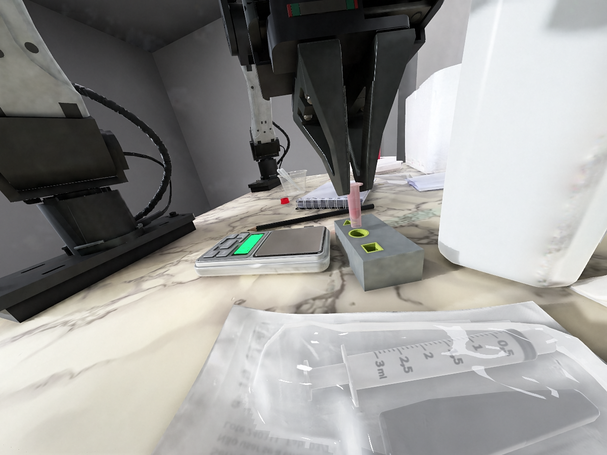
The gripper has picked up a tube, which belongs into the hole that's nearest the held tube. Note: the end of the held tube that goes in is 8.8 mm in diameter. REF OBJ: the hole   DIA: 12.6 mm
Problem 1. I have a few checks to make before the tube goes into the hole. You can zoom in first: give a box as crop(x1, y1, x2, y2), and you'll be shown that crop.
crop(310, 170, 410, 270)
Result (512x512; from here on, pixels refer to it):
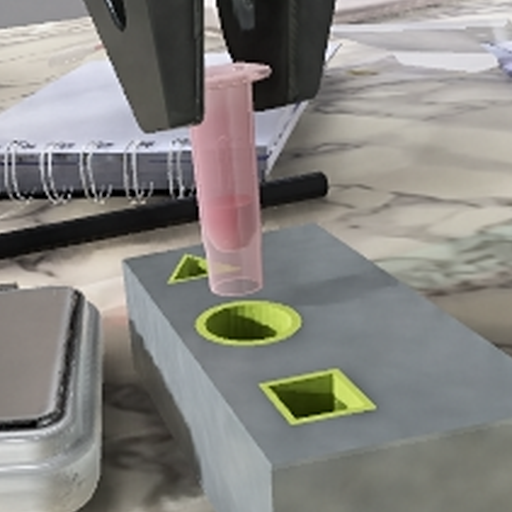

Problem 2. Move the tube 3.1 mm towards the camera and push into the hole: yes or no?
No. Swing the tube's upper end 3.6° towards the camera, pivoting on its leading end. Then make that move, and push it straight in.

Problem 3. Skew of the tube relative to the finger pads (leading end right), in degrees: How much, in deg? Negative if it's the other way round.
0.7

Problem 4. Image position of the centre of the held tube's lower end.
(236, 286)

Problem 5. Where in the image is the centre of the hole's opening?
(247, 322)

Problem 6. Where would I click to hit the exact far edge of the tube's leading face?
(236, 277)

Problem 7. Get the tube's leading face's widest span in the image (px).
53

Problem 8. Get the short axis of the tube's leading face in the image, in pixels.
18

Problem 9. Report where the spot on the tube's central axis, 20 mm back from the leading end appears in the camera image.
(224, 158)

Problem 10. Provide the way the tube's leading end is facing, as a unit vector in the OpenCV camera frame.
[0.18, 0.93, 0.31]

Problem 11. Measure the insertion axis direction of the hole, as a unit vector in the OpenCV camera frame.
[0.17, 0.91, 0.38]

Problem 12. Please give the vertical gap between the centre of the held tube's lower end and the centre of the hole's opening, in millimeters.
4.6

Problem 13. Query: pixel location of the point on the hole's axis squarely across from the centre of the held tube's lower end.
(245, 294)

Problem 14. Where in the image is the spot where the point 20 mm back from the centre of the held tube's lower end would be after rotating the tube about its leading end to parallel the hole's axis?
(228, 160)

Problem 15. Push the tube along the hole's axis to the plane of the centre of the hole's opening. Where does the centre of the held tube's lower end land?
(238, 313)
